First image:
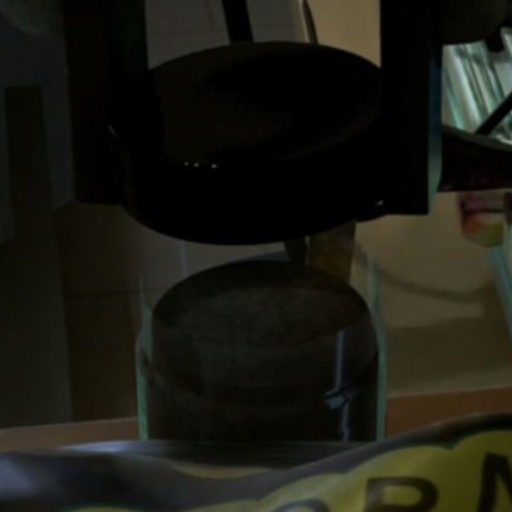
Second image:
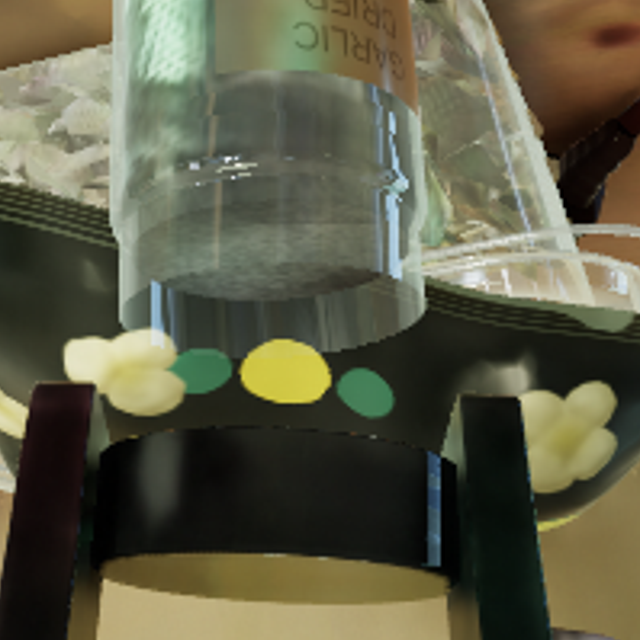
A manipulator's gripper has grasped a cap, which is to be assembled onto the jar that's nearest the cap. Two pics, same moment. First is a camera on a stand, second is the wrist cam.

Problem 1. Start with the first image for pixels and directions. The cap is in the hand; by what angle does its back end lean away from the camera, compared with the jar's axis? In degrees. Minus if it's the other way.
3
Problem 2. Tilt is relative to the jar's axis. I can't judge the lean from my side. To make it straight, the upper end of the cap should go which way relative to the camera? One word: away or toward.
toward
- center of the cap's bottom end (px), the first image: (258, 174)
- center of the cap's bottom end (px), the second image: (280, 472)
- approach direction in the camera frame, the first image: [-0.01, 0.81, 0.58]
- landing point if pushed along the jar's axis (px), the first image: (261, 322)
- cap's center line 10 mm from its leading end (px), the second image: (276, 556)
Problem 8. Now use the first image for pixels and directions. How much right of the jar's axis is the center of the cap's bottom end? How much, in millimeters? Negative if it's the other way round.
0.1
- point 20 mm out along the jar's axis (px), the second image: (276, 404)
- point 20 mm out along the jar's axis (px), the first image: (258, 218)
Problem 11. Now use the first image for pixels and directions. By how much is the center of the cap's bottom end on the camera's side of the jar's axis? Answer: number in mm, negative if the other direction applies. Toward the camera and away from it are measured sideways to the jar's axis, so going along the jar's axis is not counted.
0.5
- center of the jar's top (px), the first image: (260, 320)
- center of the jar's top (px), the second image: (270, 255)
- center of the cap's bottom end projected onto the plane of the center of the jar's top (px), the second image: (272, 256)
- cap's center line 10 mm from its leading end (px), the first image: (252, 117)
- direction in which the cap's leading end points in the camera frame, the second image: [0.05, -0.90, 0.42]
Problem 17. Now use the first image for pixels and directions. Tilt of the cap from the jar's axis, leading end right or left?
right
